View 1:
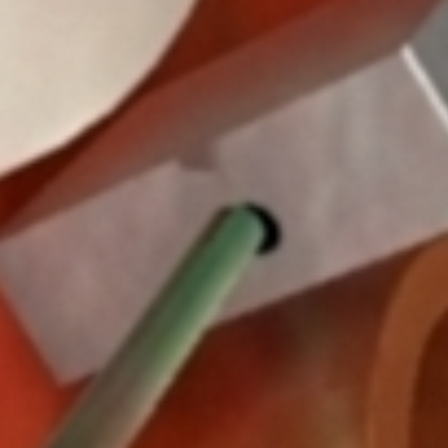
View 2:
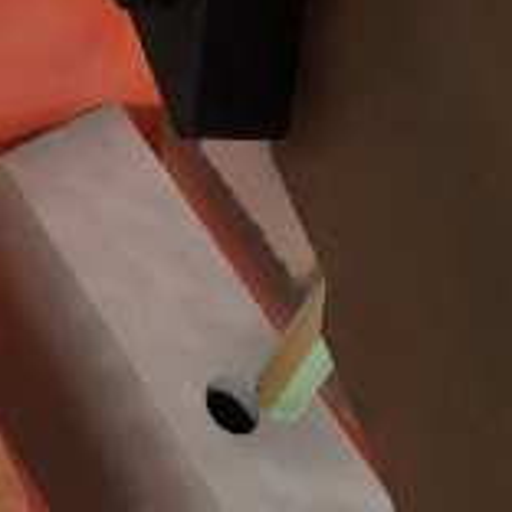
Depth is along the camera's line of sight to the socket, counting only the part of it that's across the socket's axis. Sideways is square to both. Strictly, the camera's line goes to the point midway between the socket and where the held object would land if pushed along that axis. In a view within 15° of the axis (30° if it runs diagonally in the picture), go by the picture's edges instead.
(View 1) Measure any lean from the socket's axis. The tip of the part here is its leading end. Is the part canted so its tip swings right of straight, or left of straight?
Left

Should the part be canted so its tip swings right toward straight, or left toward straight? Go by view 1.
Right

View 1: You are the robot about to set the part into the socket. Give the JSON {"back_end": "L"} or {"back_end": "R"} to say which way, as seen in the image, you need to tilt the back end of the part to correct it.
{"back_end": "L"}

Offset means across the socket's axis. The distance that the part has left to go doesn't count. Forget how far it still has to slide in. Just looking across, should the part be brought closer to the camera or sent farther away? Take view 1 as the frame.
farther away
